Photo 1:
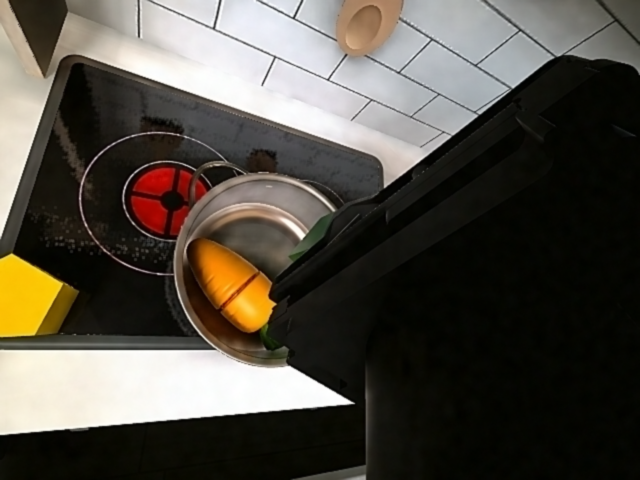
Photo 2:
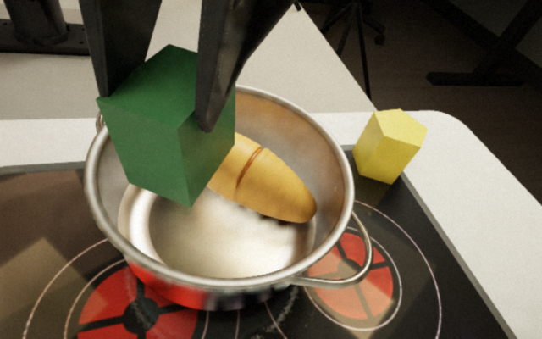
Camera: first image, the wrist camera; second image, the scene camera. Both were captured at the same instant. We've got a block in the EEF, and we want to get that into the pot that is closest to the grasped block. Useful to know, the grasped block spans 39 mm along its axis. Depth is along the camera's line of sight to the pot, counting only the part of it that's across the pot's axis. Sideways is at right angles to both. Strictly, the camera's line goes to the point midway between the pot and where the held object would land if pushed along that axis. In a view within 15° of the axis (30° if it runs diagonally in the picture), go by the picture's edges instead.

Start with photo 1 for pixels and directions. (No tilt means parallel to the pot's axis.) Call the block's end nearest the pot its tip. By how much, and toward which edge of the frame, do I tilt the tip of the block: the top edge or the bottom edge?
4° toward the bottom edge

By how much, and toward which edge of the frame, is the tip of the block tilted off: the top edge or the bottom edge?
4° toward the top edge

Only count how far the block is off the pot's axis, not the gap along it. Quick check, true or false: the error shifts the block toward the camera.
False

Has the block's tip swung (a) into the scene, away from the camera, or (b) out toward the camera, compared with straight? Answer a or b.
b

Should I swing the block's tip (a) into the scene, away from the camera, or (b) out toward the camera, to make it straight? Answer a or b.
a

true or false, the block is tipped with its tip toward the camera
true
